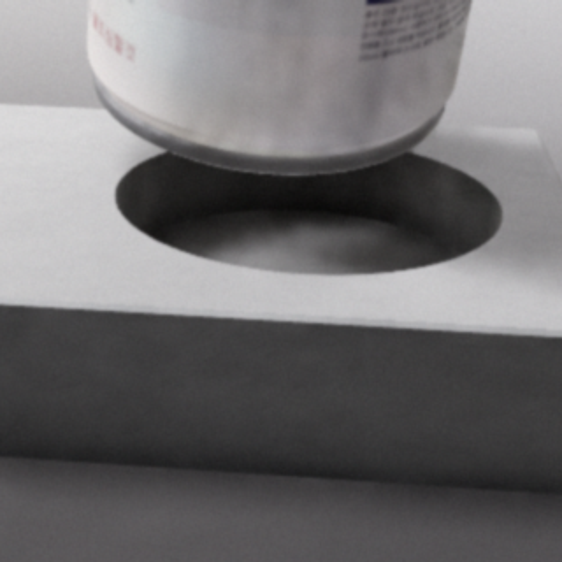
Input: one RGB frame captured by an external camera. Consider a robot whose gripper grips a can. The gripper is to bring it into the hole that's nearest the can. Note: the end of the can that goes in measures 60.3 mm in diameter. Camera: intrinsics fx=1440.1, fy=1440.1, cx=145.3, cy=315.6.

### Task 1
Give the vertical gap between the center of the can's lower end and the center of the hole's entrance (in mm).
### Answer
13.4 mm
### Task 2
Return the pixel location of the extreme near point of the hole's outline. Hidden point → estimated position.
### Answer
[305, 274]
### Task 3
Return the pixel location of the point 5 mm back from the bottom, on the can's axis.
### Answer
[270, 57]
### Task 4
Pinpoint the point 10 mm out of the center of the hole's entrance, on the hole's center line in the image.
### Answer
[310, 137]
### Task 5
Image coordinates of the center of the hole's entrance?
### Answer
[306, 197]
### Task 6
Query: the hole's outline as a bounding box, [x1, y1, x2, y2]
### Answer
[116, 136, 501, 274]
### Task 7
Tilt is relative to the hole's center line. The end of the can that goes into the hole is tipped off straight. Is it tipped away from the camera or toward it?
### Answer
away
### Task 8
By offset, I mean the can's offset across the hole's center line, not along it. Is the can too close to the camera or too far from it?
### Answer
Too far
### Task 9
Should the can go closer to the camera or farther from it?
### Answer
Closer
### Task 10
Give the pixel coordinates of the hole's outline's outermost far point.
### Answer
[307, 137]
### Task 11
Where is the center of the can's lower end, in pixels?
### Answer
[267, 85]
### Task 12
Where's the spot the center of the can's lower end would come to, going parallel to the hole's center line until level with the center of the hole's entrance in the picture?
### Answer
[263, 161]
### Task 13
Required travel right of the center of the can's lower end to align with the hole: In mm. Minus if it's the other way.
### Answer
7.4
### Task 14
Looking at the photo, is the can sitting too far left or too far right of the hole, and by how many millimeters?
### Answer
Too far left, 7.4 mm
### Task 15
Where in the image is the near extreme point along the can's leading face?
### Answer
[258, 175]
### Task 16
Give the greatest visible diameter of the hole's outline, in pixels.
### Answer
386 px
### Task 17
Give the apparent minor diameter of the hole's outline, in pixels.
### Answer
137 px
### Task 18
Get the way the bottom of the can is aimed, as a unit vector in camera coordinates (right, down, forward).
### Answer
[-0.04, 0.80, 0.60]
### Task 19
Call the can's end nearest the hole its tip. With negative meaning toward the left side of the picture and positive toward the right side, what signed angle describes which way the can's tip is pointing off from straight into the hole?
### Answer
-3°
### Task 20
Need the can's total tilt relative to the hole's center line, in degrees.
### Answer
12 deg
